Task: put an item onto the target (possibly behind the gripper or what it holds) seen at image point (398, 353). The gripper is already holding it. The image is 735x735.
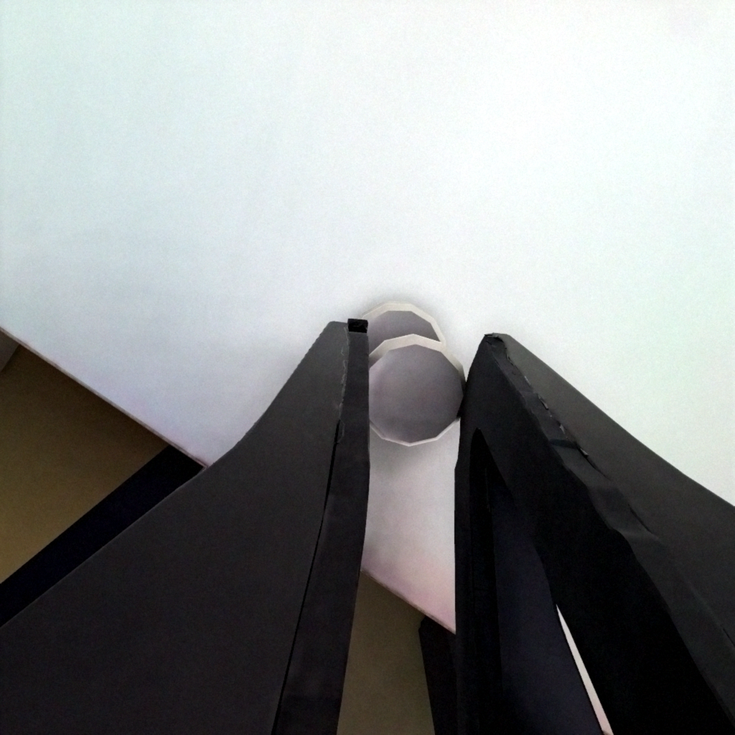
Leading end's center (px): (409, 387)
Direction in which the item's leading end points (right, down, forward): [-0.03, -0.18, 0.98]
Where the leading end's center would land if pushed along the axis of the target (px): (405, 377)
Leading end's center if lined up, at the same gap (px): (402, 360)
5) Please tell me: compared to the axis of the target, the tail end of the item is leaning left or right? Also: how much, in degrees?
Right, 1.1°
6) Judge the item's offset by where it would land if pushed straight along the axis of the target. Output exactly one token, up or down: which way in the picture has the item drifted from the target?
down
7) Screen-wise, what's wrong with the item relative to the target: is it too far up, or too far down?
It's too far down on the screen.
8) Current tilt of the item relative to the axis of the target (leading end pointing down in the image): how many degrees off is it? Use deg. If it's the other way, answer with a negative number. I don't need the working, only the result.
-2.3
